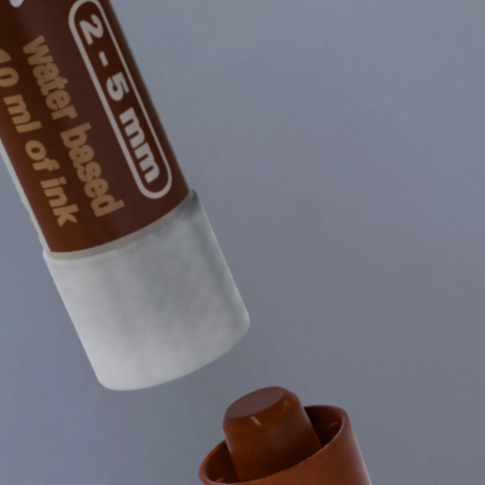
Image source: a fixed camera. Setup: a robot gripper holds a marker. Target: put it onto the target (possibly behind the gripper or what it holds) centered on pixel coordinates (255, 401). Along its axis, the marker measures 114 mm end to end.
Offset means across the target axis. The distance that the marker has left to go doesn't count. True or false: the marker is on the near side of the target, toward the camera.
False

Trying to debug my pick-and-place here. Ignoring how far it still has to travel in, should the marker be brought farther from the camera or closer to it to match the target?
Closer

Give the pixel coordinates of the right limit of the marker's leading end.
[250, 318]

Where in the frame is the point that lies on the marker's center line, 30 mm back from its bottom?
[70, 108]

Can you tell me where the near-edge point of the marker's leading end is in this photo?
[185, 376]

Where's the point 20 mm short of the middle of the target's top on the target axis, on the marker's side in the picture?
[188, 243]

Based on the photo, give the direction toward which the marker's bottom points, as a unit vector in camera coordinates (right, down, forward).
[0.32, 0.87, 0.37]

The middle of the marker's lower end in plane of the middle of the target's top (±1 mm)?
no

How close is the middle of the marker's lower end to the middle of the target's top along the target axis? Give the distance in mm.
8 mm

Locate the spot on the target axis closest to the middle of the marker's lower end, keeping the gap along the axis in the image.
[227, 336]

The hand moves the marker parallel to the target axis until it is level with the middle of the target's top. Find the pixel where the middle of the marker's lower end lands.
[203, 415]
